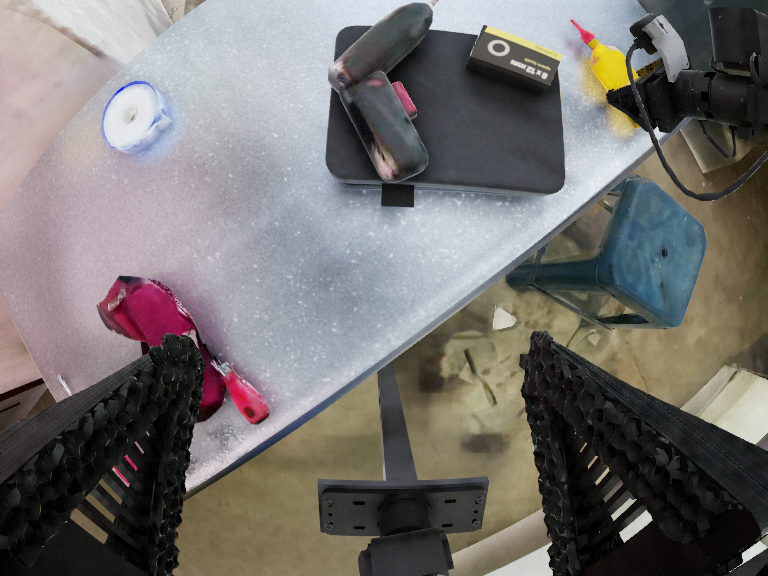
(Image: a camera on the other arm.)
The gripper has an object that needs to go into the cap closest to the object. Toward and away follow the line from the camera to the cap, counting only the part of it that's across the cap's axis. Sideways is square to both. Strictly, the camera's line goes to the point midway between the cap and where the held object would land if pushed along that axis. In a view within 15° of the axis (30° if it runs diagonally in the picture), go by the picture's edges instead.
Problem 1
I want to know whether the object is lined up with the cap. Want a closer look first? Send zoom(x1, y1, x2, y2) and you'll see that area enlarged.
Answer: zoom(550, 10, 650, 110)
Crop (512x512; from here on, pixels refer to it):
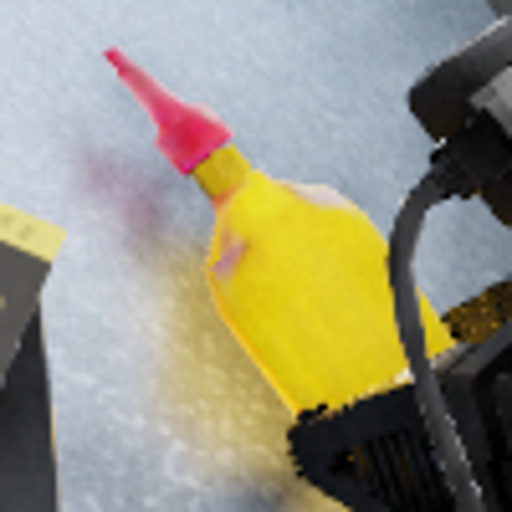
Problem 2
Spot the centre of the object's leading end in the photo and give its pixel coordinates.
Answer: (211, 159)
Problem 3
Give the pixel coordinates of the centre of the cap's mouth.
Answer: (208, 155)
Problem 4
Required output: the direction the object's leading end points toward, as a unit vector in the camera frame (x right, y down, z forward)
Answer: [-0.61, -0.78, -0.11]
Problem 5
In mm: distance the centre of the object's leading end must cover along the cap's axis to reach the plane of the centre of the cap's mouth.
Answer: 1.4 mm
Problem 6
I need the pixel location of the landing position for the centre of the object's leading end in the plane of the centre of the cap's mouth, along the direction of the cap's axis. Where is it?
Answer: (207, 154)
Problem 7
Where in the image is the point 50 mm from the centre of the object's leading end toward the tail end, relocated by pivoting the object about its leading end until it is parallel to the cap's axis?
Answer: (335, 307)
